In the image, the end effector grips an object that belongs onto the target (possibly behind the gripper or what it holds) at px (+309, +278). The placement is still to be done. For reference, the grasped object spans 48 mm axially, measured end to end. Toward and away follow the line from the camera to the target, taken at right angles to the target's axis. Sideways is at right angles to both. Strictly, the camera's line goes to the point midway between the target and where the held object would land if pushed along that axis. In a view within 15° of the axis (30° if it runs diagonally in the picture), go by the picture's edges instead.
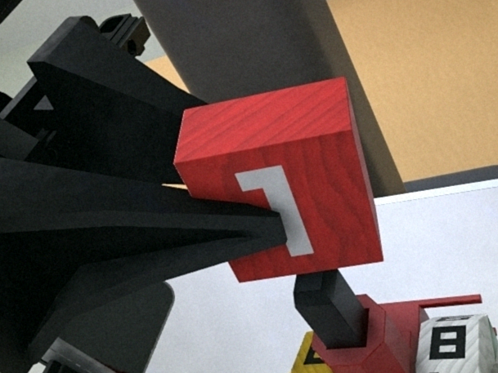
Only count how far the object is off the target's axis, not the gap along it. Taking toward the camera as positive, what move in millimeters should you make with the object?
4 mm
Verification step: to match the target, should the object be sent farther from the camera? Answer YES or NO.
NO
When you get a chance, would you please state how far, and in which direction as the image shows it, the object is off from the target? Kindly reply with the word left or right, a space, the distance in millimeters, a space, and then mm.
right 5 mm
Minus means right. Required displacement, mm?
5 mm
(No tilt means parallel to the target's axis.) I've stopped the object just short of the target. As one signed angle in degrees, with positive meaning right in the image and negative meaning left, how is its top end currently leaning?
9°
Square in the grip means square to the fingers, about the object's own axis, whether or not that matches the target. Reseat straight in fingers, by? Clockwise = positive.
+13°
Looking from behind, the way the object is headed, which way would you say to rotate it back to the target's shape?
Clockwise.
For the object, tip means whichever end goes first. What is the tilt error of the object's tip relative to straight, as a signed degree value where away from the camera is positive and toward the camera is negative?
+8°
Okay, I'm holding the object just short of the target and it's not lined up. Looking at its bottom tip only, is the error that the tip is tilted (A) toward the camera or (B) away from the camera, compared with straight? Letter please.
B
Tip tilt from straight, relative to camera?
8° away from the camera.
